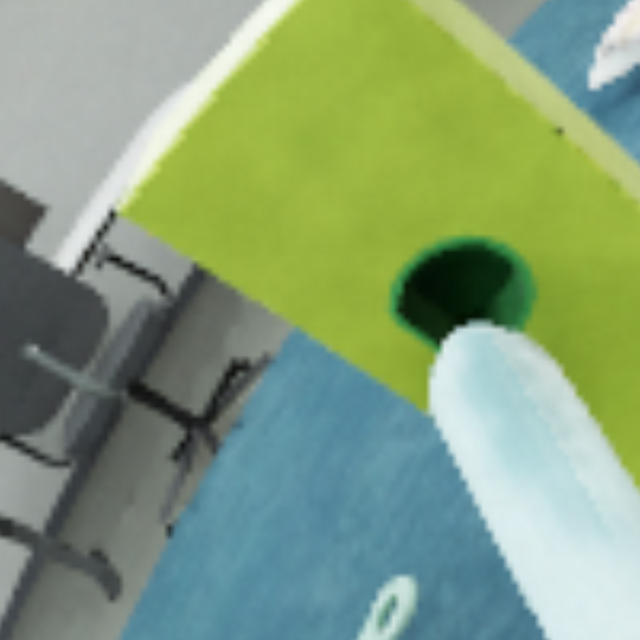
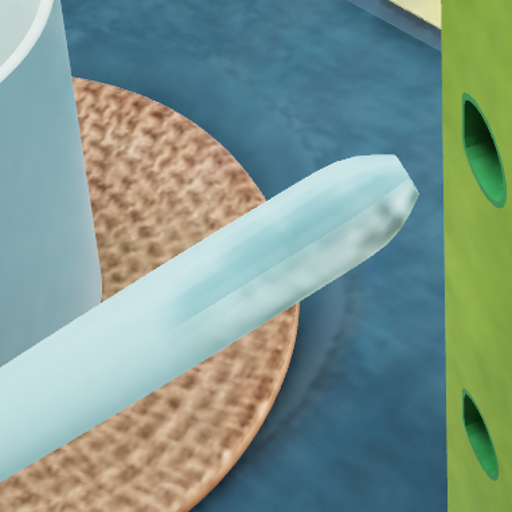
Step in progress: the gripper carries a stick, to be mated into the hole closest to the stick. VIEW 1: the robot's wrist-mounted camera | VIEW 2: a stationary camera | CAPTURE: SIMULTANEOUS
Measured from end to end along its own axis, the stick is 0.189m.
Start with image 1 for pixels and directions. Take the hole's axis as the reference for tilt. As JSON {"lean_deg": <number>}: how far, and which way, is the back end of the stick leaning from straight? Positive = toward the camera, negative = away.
{"lean_deg": -15}

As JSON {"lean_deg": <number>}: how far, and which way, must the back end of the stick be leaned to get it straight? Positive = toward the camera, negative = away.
{"lean_deg": 15}

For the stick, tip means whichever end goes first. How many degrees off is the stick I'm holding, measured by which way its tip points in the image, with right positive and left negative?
-13°

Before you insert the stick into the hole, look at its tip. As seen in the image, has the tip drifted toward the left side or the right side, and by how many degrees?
The left side, 13 degrees
